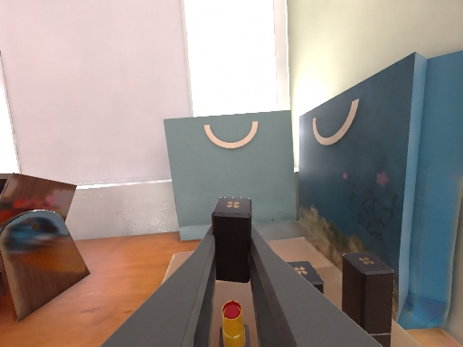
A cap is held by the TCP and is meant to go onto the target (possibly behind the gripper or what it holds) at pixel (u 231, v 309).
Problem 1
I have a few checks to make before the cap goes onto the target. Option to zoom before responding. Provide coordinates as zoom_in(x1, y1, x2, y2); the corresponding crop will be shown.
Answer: zoom_in(130, 167, 310, 347)
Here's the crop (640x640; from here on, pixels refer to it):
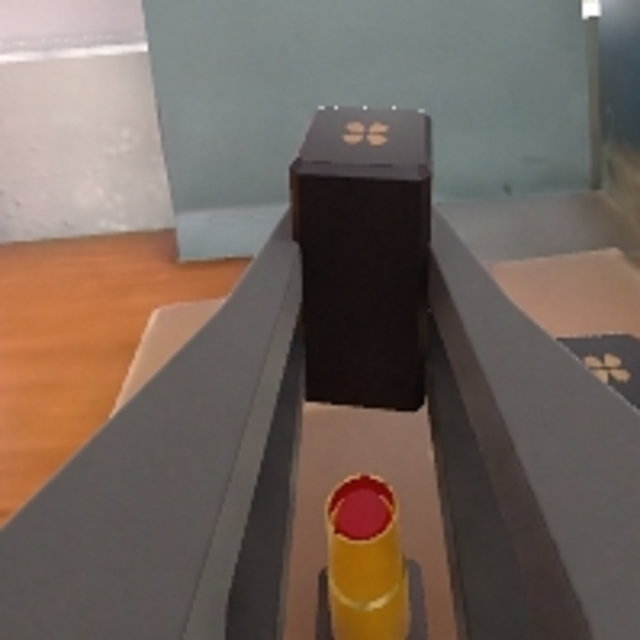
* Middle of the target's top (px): (361, 507)
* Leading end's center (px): (366, 353)
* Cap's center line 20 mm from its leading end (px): (366, 260)
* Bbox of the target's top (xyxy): [325, 474, 397, 544]
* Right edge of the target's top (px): (397, 502)
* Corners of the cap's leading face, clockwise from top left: (319, 304), (425, 313), (424, 414), (297, 401)
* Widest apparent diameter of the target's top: 74 px
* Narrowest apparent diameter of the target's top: 67 px
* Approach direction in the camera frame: [0.07, 0.99, 0.12]
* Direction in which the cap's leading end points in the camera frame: [0.01, 0.95, 0.30]
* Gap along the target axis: 29 mm
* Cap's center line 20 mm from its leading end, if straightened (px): (358, 248)
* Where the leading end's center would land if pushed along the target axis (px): (378, 496)
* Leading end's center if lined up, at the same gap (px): (349, 362)
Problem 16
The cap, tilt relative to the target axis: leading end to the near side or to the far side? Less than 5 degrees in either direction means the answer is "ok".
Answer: Far side
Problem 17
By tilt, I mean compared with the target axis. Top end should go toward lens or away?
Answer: away
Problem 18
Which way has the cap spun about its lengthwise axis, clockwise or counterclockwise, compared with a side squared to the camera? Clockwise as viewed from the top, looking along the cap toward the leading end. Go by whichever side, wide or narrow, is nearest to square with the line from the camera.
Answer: Clockwise
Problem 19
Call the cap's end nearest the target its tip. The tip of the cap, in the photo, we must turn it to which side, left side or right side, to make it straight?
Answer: right
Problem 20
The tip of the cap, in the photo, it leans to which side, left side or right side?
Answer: left
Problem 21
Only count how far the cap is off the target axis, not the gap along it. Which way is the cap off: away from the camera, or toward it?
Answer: away
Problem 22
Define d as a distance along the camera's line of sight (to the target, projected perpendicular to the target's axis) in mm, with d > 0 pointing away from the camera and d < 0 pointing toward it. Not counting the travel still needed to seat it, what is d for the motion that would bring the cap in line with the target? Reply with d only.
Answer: -2
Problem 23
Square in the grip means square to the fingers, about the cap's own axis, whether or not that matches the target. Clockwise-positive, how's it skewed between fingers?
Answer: +7°
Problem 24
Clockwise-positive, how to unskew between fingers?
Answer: -7°
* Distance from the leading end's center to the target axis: 4 mm
